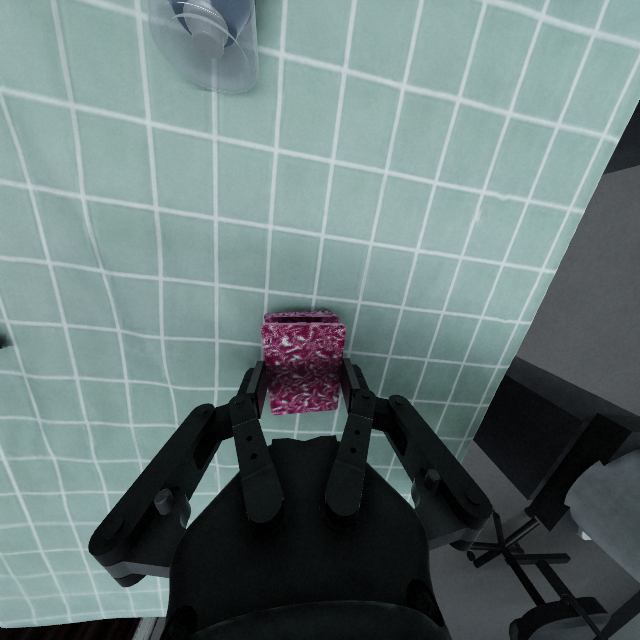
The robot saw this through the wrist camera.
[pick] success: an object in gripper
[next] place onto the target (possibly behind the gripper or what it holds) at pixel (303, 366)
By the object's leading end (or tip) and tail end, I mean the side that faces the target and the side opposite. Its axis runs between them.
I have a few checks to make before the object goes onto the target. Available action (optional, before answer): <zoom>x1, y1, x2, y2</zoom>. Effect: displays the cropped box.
<zoom>230, 260, 420, 450</zoom>
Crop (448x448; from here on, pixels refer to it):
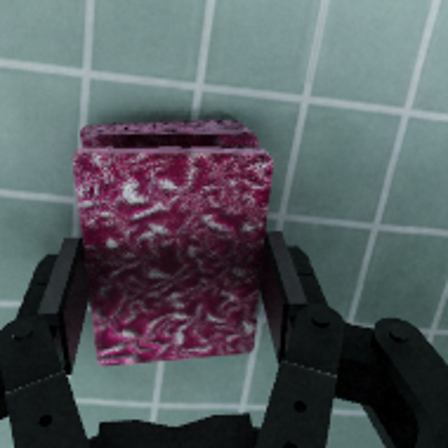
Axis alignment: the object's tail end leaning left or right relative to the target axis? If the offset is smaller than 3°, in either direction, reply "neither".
neither
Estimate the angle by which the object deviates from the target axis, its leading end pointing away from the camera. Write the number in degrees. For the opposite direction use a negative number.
-10
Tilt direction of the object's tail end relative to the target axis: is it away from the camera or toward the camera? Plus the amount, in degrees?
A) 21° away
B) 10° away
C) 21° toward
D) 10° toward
B
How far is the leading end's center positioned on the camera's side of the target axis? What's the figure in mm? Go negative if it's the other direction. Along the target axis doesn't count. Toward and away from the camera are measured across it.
+3
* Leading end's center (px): (174, 261)
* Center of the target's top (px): (173, 250)
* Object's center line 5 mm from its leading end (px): (174, 271)
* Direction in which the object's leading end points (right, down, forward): [-0.07, -0.47, 0.88]
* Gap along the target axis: 11 mm
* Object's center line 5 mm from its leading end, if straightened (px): (174, 269)
